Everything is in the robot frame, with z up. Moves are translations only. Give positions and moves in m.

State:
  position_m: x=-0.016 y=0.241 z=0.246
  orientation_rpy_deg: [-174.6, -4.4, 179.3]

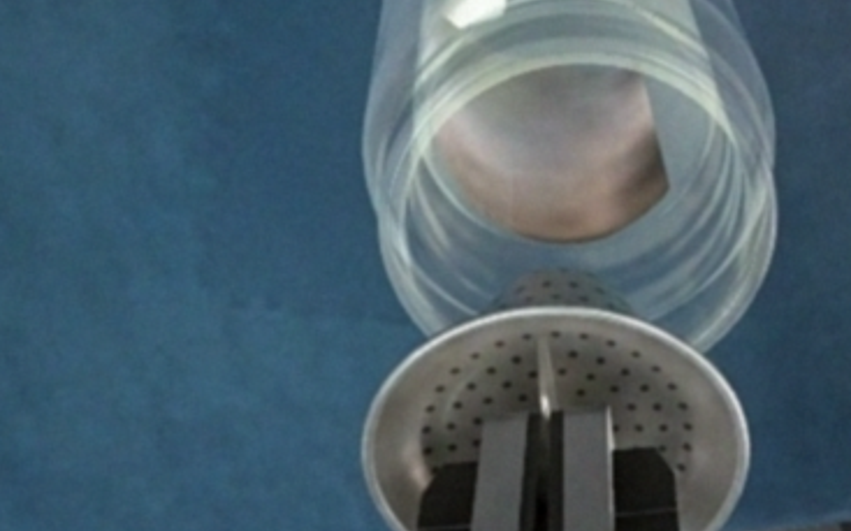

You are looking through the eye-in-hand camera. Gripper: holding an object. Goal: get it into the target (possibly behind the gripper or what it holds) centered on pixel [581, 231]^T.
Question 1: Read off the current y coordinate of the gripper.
0.241 m
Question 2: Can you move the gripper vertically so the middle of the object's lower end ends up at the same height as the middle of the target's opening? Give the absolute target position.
x=-0.016 y=0.241 z=0.234
